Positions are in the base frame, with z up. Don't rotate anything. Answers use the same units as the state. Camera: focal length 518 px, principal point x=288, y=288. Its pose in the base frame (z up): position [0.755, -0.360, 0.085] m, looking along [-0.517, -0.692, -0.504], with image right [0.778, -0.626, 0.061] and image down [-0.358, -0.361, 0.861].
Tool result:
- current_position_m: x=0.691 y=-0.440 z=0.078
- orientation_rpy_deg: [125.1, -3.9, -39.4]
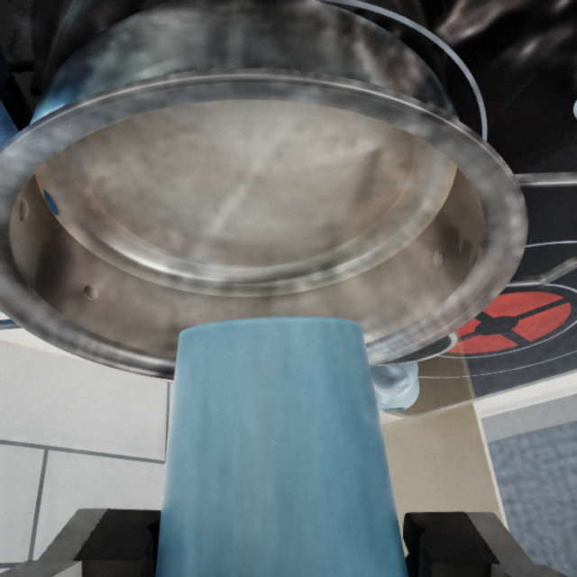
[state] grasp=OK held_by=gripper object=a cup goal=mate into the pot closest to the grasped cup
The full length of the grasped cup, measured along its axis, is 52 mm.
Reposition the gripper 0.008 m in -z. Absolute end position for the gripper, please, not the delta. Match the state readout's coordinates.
x=0.691 y=-0.440 z=0.070
